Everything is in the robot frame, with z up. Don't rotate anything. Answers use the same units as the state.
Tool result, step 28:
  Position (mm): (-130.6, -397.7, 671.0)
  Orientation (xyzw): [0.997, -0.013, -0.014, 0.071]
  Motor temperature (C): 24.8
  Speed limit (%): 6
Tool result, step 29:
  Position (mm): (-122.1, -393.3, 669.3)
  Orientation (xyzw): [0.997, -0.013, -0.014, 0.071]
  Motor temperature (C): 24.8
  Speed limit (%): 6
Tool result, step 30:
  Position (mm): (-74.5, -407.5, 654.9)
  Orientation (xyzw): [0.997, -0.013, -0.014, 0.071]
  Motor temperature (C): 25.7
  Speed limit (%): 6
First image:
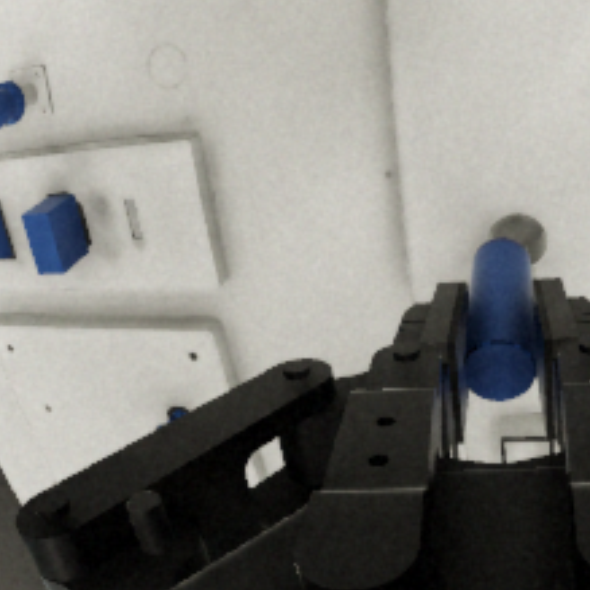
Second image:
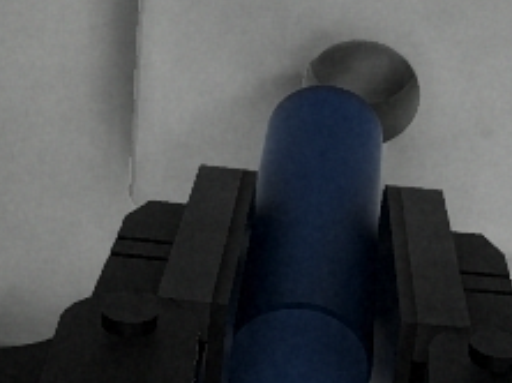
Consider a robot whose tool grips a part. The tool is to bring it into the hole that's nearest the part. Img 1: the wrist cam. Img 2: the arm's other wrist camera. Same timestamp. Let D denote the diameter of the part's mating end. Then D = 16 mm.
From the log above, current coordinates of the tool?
(-74.5, -407.5, 654.9)
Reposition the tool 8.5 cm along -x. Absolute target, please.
(-159.5, -407.5, 654.9)
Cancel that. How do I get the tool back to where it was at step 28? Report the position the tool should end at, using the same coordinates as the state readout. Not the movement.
(-130.6, -397.7, 671.0)
